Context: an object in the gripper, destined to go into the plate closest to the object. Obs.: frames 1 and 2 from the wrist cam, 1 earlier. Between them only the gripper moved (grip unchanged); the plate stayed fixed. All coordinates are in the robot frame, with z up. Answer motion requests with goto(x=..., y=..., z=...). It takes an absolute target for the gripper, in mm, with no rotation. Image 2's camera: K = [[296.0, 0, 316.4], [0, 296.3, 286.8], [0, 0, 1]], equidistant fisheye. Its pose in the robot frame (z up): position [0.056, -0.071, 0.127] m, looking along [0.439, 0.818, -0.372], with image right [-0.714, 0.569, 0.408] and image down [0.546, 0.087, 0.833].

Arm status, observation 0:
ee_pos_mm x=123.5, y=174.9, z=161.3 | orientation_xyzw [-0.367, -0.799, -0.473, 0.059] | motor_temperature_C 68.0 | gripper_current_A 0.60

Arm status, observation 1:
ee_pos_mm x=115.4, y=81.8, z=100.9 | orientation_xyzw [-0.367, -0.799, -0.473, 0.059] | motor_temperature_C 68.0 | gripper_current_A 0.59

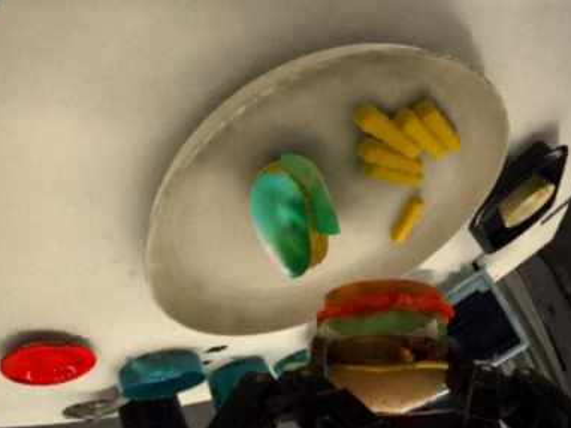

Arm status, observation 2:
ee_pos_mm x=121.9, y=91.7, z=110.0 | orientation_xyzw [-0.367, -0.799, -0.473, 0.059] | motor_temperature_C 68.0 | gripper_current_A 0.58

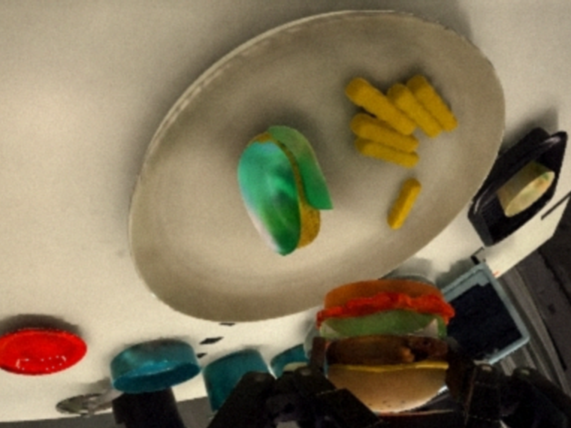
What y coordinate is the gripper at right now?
91.7 mm
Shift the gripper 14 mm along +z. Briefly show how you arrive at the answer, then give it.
Now at x=121.9, y=91.7, z=110.0
Move by x=0.0, y=0.0, z=14.0
x: 121.9 + 0.0 = 121.9
y: 91.7 + 0.0 = 91.7
z: 110.0 + 14.0 = 124.0
=> goto(x=121.9, y=91.7, z=124.0)
